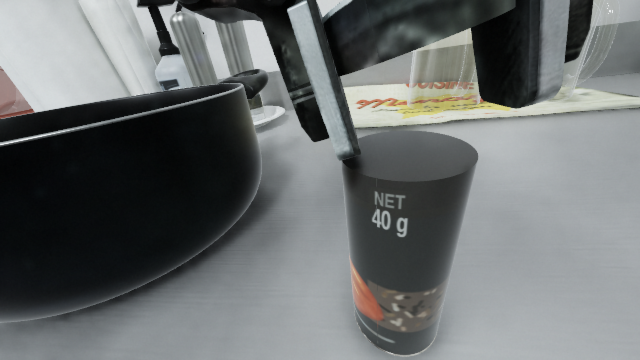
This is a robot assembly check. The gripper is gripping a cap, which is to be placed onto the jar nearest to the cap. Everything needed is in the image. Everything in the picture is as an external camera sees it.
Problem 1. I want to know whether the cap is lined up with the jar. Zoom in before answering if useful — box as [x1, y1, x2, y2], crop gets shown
[300, 0, 630, 330]
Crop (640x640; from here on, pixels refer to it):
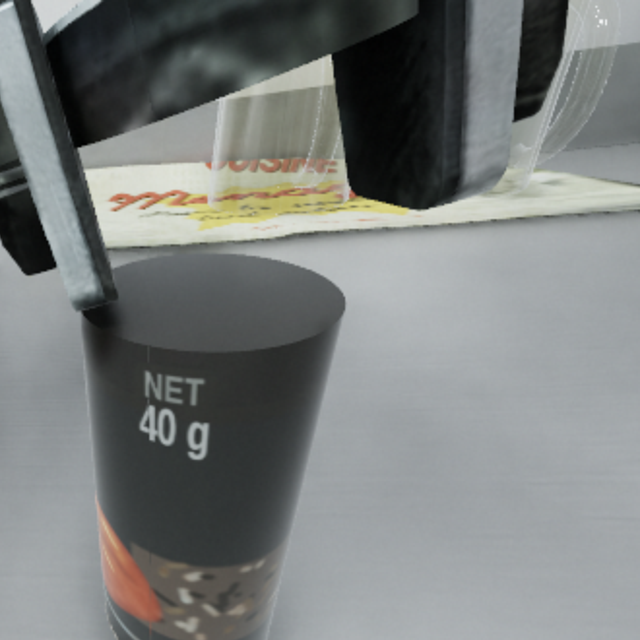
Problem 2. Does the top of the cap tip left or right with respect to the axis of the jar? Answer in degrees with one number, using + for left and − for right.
+14
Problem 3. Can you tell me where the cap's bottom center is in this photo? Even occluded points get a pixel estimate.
(214, 89)
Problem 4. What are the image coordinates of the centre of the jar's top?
(199, 291)
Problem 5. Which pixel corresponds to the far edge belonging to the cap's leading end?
(213, 84)
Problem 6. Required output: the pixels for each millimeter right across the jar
6.4
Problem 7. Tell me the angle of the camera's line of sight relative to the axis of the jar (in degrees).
67 degrees
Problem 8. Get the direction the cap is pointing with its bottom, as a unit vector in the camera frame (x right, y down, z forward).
[0.35, 0.84, 0.41]
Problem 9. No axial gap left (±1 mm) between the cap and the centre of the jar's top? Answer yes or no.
no
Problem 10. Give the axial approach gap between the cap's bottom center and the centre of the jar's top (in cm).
2.88 cm
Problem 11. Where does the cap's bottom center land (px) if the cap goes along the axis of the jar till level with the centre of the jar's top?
(202, 292)
